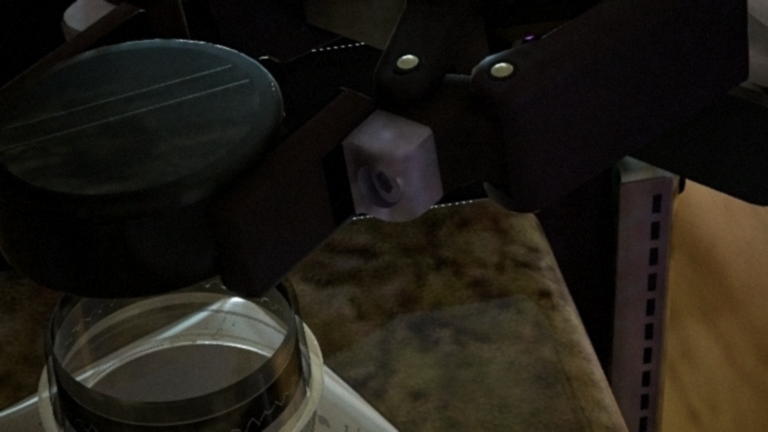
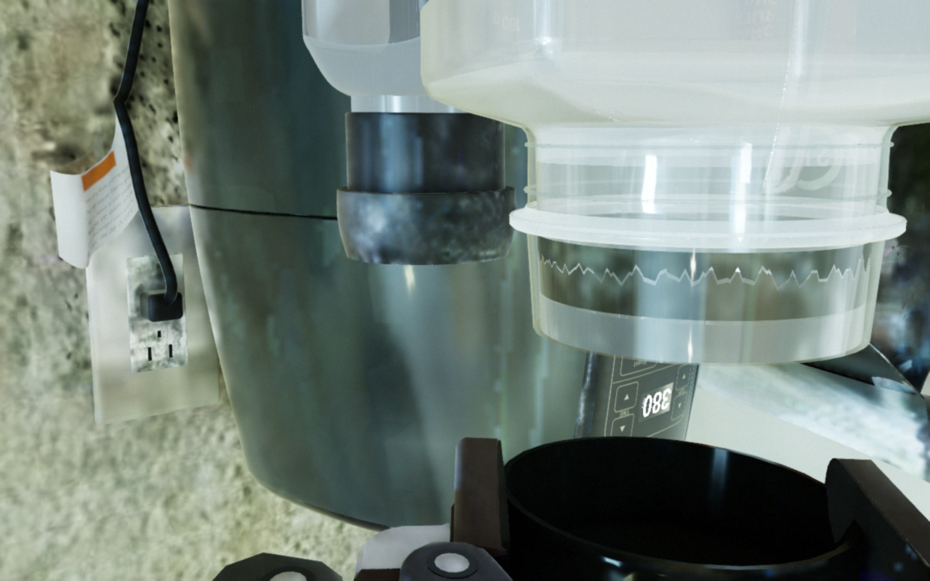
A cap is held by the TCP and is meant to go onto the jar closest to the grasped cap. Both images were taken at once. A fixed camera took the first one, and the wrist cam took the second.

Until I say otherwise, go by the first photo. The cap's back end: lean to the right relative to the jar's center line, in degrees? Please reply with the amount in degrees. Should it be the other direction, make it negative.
-3
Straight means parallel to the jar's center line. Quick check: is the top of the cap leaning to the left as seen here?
Yes.
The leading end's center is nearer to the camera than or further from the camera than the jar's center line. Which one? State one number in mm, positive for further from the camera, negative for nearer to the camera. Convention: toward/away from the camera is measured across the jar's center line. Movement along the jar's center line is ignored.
2.3
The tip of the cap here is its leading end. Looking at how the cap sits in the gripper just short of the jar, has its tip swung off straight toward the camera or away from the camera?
Its tip has swung 3° toward the camera.
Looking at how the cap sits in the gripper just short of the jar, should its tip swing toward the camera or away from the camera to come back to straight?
Its tip should swing 3° away from the camera.
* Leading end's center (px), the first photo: x=147, y=205
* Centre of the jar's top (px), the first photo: x=171, y=317
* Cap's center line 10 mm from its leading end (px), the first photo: x=137, y=160
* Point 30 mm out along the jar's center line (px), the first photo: x=151, y=191
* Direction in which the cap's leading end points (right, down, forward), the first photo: [0.10, 0.80, 0.59]
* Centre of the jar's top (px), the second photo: x=696, y=328
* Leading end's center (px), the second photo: x=674, y=491
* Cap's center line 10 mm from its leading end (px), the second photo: x=668, y=553
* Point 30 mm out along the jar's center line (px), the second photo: x=689, y=519
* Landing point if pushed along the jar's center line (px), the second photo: x=679, y=329
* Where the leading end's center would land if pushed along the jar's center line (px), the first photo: x=164, y=310
